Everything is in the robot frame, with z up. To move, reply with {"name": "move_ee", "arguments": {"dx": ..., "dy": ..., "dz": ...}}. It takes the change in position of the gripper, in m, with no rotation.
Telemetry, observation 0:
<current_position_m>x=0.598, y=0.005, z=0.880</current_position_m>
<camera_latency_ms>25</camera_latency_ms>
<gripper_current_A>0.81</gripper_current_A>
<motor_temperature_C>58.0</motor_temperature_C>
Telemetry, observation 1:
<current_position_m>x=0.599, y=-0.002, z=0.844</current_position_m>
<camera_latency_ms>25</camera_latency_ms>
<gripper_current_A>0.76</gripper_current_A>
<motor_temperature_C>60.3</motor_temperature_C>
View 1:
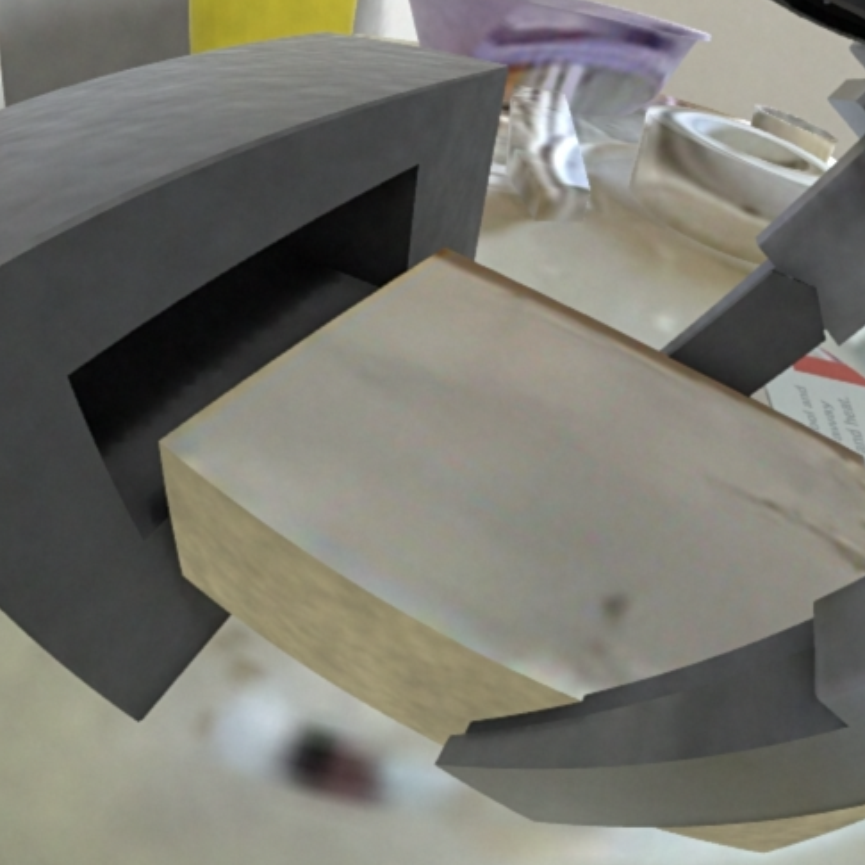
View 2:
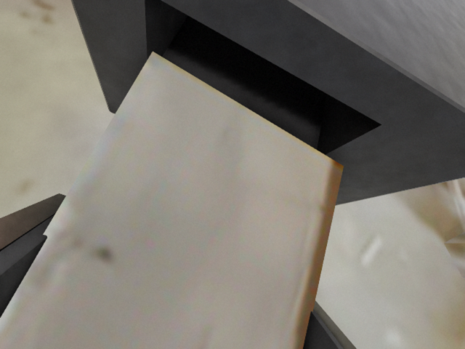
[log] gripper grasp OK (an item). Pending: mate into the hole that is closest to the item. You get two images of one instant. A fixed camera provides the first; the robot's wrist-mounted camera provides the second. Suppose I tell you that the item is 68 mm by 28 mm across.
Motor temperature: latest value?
60.3 C
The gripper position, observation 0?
x=0.598, y=0.005, z=0.880
